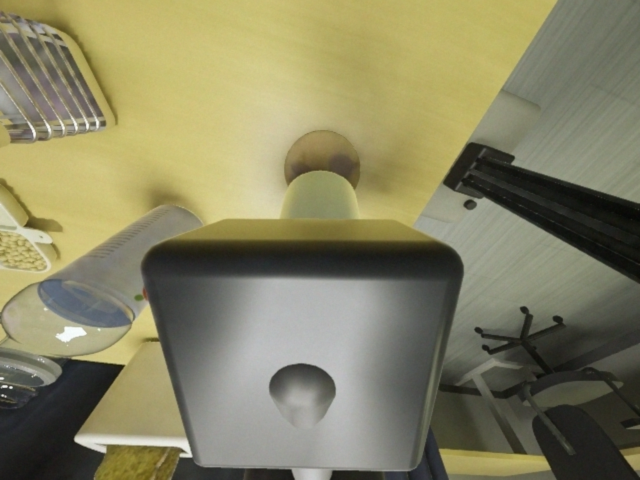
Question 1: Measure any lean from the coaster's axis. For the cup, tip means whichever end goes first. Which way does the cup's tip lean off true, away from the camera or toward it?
Toward

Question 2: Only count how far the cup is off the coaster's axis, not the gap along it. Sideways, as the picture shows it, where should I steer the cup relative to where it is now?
Further right

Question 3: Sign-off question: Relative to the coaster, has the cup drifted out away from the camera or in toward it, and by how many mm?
Out away from the camera, 23.9 mm
